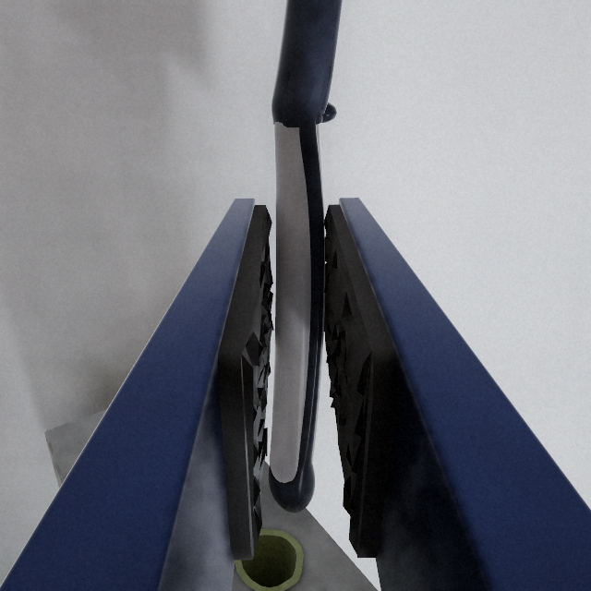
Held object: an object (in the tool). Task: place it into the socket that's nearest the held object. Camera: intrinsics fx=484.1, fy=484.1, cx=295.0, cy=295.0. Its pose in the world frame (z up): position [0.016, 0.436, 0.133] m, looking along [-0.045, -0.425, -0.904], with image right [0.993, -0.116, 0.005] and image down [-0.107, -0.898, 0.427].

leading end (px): (291, 498)
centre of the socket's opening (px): (268, 559)
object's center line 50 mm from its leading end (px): (295, 299)
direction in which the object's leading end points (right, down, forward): [-0.02, 0.90, 0.44]
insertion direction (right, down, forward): [-0.01, 0.90, 0.43]
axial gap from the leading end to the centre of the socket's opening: 9.7 mm
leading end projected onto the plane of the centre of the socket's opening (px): (290, 528)
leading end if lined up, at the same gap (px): (268, 528)
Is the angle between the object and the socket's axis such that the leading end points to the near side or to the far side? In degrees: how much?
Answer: far side, 1°
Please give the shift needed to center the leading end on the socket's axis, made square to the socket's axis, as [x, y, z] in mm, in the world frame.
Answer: [-4.7, 0.6, 7.8]
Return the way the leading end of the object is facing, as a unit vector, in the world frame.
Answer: [-0.14, -0.99, -0.01]
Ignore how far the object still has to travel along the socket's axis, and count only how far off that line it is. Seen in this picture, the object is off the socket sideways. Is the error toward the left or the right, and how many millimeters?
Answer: Toward the right, 4.9 mm
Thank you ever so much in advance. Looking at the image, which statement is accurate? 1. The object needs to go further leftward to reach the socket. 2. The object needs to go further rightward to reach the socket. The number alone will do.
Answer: 1
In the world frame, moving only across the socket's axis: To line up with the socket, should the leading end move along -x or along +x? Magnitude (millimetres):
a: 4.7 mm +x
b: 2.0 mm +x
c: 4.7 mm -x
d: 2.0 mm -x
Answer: c
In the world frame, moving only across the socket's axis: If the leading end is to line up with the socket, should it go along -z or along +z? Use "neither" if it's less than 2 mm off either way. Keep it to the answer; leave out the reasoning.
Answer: +z
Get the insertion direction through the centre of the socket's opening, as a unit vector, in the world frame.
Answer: [-0.13, -0.99, 0.00]
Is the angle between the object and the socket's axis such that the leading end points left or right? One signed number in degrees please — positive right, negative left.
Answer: 0
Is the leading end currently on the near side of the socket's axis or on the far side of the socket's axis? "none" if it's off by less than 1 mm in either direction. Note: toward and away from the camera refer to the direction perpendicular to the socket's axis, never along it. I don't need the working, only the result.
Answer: far side
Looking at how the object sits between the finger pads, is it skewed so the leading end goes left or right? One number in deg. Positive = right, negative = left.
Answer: -1
